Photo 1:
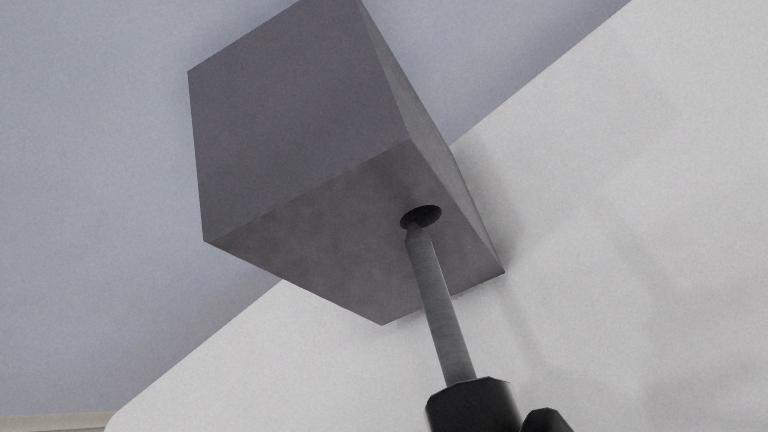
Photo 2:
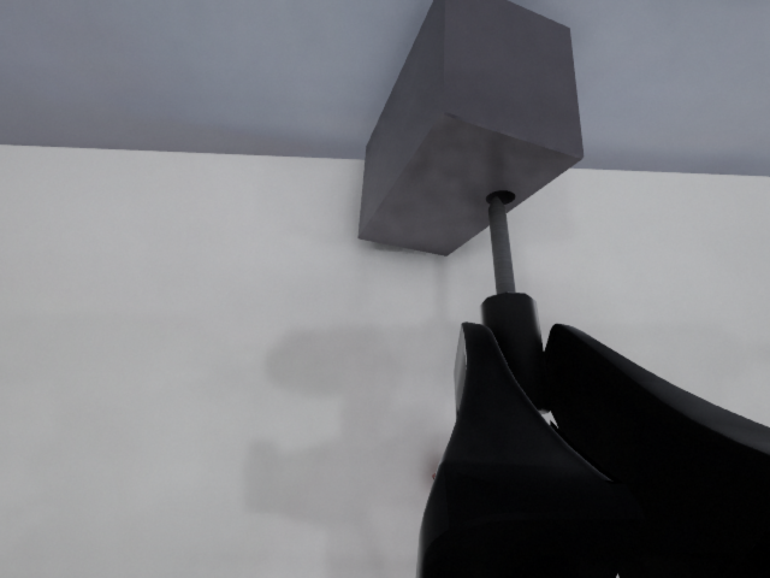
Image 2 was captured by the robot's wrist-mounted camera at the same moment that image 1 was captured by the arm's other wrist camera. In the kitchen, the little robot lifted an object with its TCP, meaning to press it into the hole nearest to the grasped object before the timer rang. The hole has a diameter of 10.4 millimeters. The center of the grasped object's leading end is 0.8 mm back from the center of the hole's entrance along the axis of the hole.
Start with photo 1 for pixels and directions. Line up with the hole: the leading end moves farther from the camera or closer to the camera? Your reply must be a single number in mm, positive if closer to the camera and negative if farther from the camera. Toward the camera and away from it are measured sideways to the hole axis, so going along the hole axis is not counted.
0.0
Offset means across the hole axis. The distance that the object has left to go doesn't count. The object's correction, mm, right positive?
2.4 mm
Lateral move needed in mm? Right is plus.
2.4 mm
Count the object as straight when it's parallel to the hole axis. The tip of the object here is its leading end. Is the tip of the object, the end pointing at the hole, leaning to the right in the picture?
Yes
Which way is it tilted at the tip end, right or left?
right
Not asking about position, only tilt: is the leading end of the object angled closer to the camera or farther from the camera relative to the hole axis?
farther
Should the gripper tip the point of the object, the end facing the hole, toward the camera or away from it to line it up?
Toward the camera
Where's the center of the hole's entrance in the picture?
(420, 217)
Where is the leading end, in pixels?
(412, 224)
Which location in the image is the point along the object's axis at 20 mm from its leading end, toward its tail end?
(435, 298)
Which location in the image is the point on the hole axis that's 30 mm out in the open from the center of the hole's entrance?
(465, 339)
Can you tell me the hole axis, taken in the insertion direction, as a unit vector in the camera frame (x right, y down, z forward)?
[-0.27, -0.82, 0.51]
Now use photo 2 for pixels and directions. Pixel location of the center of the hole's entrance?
(500, 198)
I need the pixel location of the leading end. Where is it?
(495, 198)
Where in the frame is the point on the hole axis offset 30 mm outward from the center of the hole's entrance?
(502, 276)
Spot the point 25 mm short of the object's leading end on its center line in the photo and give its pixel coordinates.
(502, 259)
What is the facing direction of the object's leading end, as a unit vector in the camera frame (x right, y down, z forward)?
[0.03, -0.92, 0.40]
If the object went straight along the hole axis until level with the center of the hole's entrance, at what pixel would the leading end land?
(495, 196)
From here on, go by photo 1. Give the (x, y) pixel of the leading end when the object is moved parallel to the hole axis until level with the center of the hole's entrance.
(411, 221)
